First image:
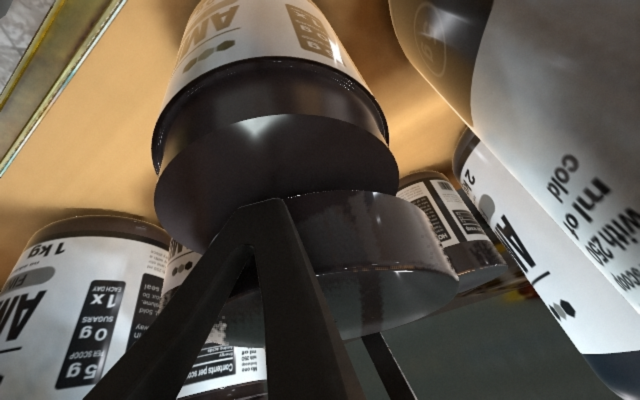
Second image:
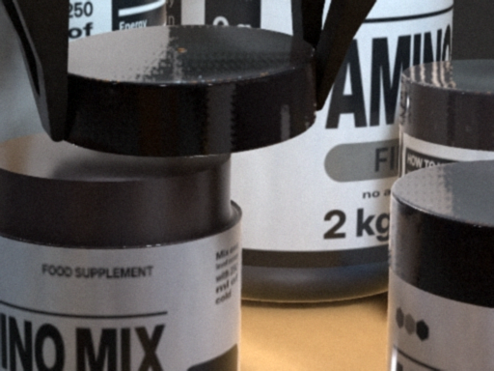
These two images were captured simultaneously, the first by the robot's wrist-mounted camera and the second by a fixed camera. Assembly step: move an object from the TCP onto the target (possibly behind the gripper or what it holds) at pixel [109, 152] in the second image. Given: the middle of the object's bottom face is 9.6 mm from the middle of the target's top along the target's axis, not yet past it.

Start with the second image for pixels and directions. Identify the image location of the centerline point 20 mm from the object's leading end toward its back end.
(181, 63)
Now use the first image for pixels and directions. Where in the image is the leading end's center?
(322, 260)
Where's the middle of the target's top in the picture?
(288, 214)
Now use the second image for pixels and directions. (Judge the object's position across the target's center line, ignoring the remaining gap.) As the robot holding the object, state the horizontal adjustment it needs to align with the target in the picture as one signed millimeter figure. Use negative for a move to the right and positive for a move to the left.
+25.4 mm
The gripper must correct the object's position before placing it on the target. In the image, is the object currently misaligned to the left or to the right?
To the right
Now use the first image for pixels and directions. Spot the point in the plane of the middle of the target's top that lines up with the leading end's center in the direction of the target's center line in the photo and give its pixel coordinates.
(318, 241)
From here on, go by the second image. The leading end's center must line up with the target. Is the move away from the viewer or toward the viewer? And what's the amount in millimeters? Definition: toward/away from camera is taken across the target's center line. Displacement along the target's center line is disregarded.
toward, 10.1 mm
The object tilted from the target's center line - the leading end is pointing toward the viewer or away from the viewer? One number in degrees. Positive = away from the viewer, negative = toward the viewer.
4
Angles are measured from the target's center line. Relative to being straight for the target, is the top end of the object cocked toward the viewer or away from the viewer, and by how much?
Toward the viewer, 4°
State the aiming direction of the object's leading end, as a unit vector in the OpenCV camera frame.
[0.02, 0.95, 0.30]
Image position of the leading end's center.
(183, 119)
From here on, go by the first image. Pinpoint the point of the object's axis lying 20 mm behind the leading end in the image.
(330, 309)
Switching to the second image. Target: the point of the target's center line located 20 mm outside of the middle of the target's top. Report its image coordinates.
(109, 95)
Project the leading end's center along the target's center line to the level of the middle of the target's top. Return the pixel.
(183, 146)
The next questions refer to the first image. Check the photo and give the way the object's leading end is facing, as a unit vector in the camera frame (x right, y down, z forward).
[-0.14, -0.77, 0.62]
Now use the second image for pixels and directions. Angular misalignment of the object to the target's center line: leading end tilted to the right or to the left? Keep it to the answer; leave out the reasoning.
right
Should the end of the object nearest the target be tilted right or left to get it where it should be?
left
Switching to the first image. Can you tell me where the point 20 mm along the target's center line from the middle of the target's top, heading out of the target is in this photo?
(296, 265)
